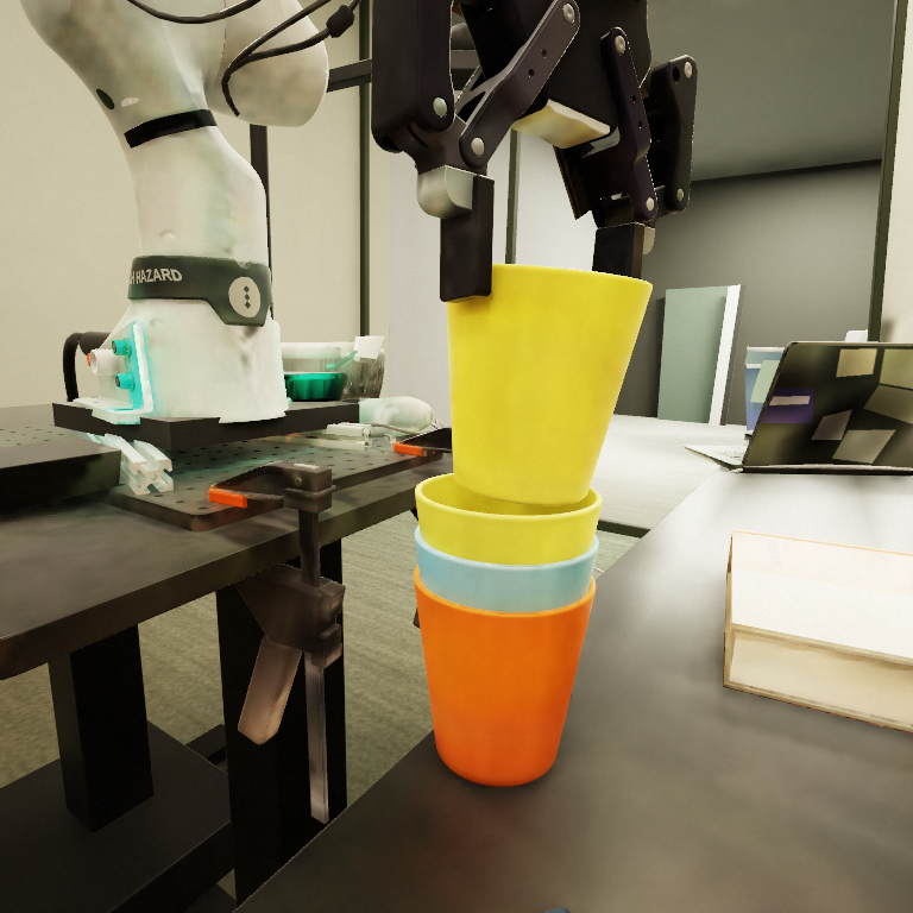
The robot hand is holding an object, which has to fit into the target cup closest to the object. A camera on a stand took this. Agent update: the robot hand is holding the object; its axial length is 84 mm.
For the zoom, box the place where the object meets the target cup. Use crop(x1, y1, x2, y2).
crop(350, 220, 700, 570)
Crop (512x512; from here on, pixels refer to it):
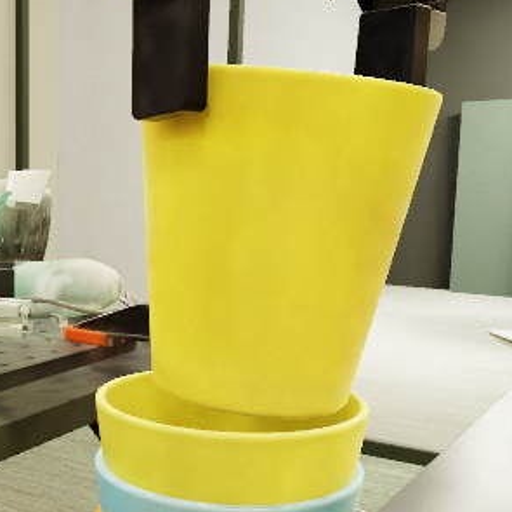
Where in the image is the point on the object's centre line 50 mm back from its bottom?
(270, 214)
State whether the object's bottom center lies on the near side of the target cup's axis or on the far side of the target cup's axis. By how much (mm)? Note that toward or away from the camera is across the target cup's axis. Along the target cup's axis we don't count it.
near side, 3.6 mm
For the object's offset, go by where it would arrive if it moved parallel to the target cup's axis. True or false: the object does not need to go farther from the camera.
False
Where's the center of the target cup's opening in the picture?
(230, 396)
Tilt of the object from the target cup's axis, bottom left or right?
left
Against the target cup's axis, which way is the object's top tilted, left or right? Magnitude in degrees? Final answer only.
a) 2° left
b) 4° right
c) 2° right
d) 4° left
b
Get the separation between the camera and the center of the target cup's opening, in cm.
24.8 cm
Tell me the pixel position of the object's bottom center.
(248, 389)
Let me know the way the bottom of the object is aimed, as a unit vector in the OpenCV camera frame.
[-0.10, 0.97, 0.23]
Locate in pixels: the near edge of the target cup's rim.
(227, 432)
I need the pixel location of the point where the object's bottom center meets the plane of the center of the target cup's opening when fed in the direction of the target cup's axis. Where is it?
(247, 400)
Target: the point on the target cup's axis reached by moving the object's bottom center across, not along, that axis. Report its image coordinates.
(231, 386)
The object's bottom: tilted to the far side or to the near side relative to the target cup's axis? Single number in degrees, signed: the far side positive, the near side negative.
+2
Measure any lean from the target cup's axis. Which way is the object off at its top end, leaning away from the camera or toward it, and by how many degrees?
Toward the camera, 2°
